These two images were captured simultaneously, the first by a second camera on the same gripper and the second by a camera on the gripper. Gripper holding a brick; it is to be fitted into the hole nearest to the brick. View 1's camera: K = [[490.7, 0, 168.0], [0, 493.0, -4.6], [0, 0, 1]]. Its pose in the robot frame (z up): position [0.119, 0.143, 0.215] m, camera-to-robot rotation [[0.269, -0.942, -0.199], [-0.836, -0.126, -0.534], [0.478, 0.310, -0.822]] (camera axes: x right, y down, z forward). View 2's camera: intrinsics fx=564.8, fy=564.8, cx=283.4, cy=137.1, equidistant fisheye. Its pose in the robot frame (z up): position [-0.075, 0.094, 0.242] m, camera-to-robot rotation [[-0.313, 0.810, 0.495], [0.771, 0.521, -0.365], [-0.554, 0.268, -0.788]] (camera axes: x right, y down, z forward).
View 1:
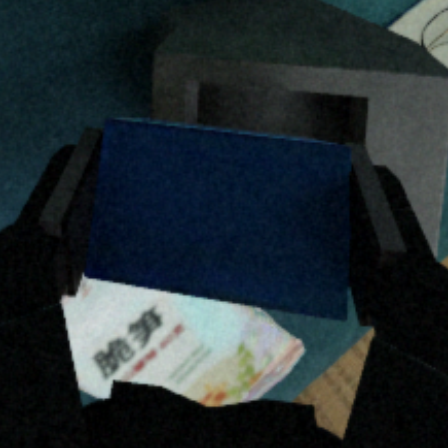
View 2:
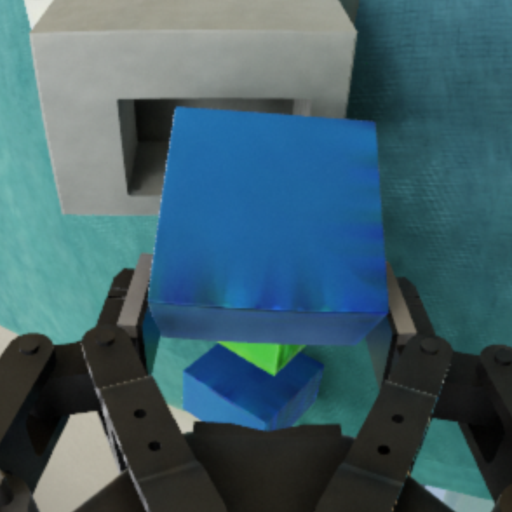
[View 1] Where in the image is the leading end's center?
[216, 180]
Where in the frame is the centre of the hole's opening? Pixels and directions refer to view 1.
[270, 142]
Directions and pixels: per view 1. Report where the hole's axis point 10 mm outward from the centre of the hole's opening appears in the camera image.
[270, 154]
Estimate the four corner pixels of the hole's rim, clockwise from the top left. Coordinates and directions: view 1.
[185, 80], [369, 97], [359, 207], [182, 183]
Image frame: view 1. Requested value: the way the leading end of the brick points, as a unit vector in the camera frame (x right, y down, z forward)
[0.10, 0.24, 0.97]
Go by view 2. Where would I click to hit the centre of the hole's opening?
[214, 149]
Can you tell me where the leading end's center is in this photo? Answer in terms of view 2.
[271, 146]
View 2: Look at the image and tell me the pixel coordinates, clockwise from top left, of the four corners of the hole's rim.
[116, 98], [312, 98], [302, 193], [127, 195]
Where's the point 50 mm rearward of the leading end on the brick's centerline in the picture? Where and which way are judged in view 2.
[268, 288]
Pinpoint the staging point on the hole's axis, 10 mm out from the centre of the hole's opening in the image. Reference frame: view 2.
[215, 165]
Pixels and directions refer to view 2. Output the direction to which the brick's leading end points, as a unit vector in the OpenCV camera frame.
[0.01, -0.83, 0.56]
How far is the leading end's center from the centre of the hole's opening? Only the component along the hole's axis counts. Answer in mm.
14.0 mm
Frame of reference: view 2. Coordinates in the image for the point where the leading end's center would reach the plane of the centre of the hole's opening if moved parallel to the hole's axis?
[267, 124]
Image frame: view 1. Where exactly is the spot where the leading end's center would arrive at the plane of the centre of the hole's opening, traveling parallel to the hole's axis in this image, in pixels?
[220, 162]
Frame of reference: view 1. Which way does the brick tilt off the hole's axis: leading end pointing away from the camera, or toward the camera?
away
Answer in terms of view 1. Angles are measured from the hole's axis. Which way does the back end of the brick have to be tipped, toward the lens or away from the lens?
Away from the lens
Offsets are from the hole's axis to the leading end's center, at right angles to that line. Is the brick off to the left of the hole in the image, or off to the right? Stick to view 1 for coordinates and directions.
It's off to the left.
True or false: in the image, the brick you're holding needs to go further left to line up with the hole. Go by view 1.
False
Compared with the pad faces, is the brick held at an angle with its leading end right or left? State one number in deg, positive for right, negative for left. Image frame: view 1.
0
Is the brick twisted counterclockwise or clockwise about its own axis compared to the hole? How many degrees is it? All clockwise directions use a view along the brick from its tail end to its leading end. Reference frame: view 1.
clockwise, 2°
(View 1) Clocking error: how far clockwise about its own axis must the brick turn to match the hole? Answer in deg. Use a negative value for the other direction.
-2
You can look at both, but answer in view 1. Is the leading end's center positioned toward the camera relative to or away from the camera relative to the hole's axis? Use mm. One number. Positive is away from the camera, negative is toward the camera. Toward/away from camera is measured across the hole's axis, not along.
12.1
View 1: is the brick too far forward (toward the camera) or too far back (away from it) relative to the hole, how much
too far back, 12.1 mm
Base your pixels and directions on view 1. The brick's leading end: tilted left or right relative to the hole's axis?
left
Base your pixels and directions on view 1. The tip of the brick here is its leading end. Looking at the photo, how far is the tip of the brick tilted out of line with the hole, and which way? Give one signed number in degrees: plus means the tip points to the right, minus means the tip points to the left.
-3°
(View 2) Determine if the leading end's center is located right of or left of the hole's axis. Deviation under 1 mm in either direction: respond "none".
right
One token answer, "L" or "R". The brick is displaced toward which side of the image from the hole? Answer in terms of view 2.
R
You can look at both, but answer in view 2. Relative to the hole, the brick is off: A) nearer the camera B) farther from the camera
A
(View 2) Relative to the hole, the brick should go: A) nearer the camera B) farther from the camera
B
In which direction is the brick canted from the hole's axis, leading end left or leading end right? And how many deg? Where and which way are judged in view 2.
right, 7°
